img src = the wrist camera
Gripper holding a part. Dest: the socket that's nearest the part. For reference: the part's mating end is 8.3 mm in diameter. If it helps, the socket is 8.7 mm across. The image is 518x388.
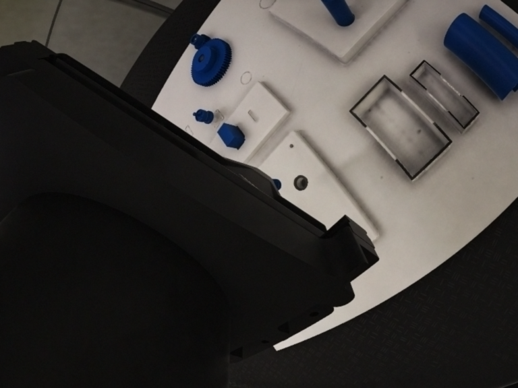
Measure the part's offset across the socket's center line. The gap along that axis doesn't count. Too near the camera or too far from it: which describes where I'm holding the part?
Too near the camera.
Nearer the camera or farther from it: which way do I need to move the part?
Farther from it.
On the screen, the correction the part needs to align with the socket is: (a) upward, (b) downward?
(a) upward
